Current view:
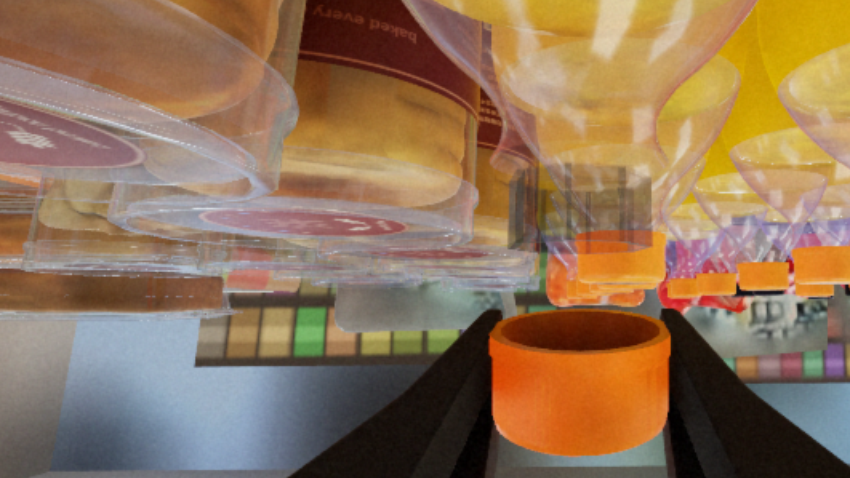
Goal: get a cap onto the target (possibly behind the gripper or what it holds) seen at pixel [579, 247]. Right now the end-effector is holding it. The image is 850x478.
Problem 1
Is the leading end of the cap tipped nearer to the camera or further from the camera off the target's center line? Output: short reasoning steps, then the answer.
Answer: Leading end at (580, 328)
10 mm back along its center line: (580, 385)
If it were straight, that would be at (580, 388)
The difference has a component of 1.6 px further from the camera
At about 0.75 px/mm, that's 1.6 / 0.75 = 2.1 mm
Its back end leans asin(2.1 / 10) = 12° that way, so its leading end points nearer to the camera
=> Nearer
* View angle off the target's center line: 84 degrees
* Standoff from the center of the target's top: 14.0 mm
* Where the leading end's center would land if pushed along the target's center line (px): (581, 247)
